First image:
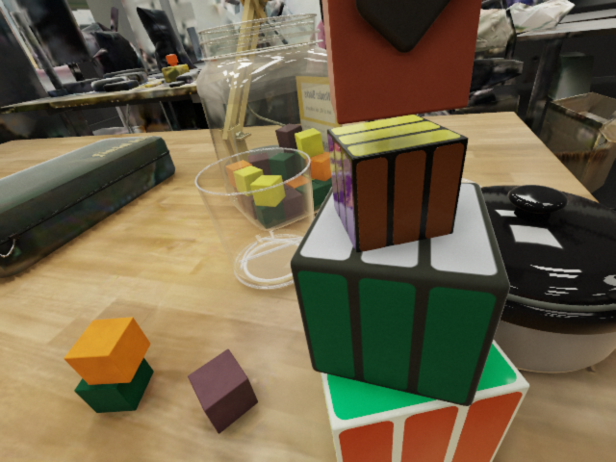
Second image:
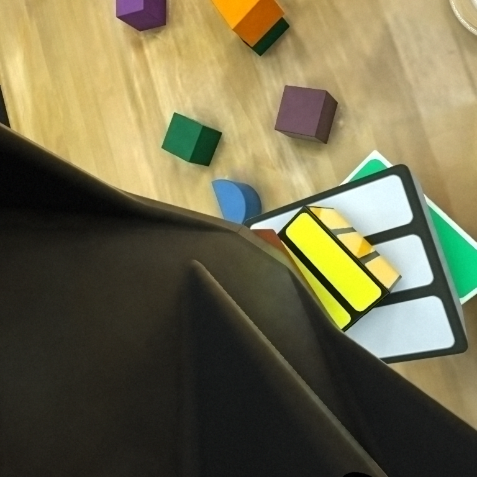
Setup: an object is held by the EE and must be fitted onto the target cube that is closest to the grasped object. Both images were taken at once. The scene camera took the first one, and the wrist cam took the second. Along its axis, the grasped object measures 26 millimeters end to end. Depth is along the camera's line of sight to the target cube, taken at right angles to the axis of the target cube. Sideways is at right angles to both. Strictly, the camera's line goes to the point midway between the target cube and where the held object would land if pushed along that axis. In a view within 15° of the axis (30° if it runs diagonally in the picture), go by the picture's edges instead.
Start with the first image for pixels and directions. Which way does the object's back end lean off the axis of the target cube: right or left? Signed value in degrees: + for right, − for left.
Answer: -1
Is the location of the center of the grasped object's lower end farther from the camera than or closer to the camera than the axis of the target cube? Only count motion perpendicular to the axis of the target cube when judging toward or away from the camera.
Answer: closer
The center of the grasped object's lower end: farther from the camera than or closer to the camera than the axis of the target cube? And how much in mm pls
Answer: closer, 8.2 mm
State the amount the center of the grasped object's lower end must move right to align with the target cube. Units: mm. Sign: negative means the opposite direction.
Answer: 0.1
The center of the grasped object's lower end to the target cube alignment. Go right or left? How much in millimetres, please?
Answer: right, 0.1 mm
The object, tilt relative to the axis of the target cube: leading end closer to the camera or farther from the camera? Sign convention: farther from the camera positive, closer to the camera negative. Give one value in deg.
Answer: -1
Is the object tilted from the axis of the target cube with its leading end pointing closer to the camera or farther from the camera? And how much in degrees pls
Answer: closer, 1 deg
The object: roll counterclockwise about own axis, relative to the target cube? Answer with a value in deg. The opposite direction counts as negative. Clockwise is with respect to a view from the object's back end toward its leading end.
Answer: -9
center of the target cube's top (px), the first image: (388, 132)
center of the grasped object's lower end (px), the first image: (388, 105)
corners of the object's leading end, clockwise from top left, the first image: (331, 104), (426, 90), (468, 107), (337, 125)
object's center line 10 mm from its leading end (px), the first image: (388, 57)
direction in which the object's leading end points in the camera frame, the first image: [0.13, 0.84, 0.52]
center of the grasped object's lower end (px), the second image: (261, 302)
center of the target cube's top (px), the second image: (303, 286)
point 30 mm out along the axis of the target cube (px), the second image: (250, 312)
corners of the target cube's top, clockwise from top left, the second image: (304, 204), (391, 293), (303, 367), (231, 280)
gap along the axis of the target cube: 8.6 mm
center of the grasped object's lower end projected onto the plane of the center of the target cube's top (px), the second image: (275, 296)
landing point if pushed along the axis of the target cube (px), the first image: (387, 142)
